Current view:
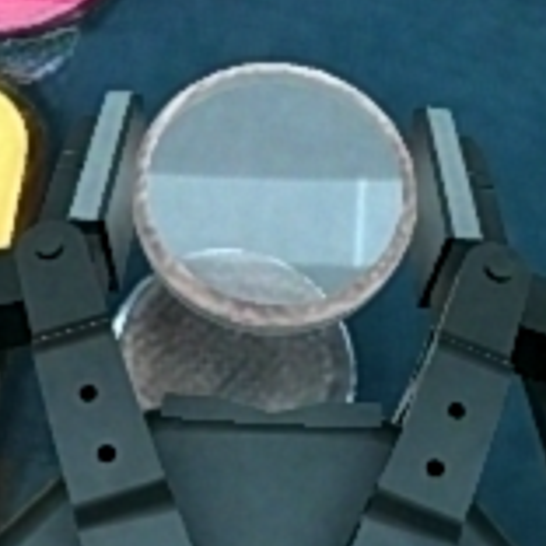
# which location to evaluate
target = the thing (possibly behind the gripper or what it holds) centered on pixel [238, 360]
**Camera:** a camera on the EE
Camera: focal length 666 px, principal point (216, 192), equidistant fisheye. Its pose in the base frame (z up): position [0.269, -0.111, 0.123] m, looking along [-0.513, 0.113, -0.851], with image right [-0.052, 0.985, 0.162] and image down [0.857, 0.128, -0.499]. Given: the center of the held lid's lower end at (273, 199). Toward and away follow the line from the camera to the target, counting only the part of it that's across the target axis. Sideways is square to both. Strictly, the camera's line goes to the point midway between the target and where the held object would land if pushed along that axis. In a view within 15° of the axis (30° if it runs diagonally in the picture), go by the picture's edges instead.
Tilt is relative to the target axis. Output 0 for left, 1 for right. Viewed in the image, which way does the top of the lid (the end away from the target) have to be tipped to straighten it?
1

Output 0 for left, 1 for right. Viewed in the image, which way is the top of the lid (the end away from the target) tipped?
0

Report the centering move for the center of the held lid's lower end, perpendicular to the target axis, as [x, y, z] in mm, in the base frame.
[30.8, -2.9, 0.0]

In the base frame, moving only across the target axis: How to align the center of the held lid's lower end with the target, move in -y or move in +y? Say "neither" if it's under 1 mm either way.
-y

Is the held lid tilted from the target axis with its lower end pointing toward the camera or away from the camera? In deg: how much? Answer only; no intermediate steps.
away, 10°

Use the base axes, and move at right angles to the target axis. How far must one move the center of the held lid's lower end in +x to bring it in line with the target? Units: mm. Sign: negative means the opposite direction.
+30.8

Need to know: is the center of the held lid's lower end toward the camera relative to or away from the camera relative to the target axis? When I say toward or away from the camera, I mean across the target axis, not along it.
away

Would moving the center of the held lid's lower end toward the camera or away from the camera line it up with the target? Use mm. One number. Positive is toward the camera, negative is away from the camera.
+29.2

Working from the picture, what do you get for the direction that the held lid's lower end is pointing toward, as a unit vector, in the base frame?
[-0.12, 0.18, -0.98]

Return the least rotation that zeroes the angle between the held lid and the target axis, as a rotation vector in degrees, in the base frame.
[-10, -7, 0]

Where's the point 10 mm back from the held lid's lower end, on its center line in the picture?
(275, 180)

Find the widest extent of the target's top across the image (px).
239 px

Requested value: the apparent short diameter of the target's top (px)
224 px

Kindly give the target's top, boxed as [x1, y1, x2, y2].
[116, 251, 353, 480]

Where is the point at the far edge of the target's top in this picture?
(289, 265)

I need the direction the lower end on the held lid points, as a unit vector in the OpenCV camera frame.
[0.02, 0.41, 0.91]

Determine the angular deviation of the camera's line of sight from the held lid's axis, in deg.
24°

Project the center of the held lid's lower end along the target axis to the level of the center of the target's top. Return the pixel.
(255, 237)

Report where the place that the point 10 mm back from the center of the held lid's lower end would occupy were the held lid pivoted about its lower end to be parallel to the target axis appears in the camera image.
(284, 175)
